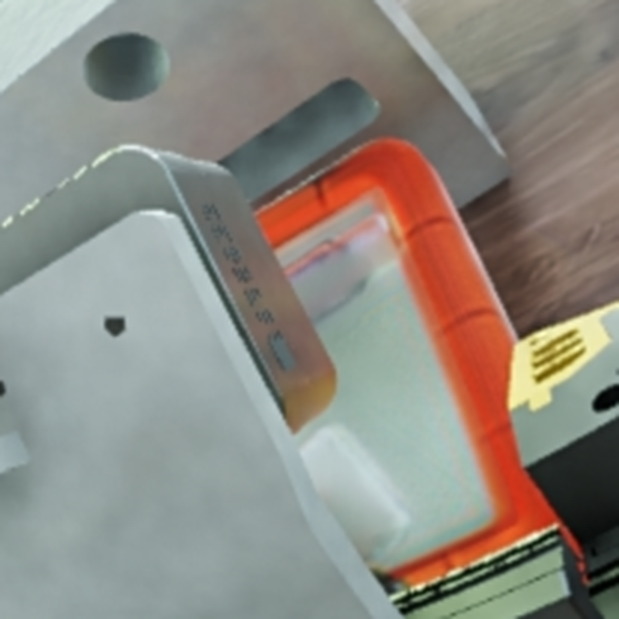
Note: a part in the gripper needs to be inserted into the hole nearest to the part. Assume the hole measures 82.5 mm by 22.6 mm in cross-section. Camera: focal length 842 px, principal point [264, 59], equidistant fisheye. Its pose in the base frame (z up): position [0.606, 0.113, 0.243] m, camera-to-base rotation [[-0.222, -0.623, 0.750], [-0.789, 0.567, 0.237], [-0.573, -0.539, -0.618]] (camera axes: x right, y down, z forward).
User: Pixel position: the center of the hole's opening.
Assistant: [253, 170]
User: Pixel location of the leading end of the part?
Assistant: [295, 208]
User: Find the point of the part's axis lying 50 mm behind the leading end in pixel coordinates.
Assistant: [342, 353]
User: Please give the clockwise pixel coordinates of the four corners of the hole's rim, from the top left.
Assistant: [125, 223], [347, 71], [386, 112], [173, 253]
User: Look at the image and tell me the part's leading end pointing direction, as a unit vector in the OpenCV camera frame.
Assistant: [-0.22, -0.63, 0.75]
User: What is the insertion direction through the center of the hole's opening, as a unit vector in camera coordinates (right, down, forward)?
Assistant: [-0.22, -0.62, 0.75]
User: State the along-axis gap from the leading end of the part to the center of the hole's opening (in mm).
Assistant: 14.2 mm
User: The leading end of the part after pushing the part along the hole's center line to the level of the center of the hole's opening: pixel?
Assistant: [283, 173]
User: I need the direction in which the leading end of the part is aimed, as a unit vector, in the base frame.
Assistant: [1.00, 0.00, 0.00]
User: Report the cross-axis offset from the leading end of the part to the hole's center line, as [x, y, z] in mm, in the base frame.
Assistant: [0.0, 5.1, 8.4]
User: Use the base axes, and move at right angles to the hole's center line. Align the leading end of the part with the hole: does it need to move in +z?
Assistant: Yes
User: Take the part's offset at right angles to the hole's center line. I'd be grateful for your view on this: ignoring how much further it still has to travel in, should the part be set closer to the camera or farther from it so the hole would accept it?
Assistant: closer
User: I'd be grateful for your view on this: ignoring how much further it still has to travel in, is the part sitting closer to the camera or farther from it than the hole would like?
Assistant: farther
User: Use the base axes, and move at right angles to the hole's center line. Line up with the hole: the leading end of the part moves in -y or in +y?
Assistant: +y
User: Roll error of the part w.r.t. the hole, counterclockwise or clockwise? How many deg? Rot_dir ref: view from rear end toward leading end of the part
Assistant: Clockwise, 1°
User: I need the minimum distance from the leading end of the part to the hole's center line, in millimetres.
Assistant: 9.9 mm
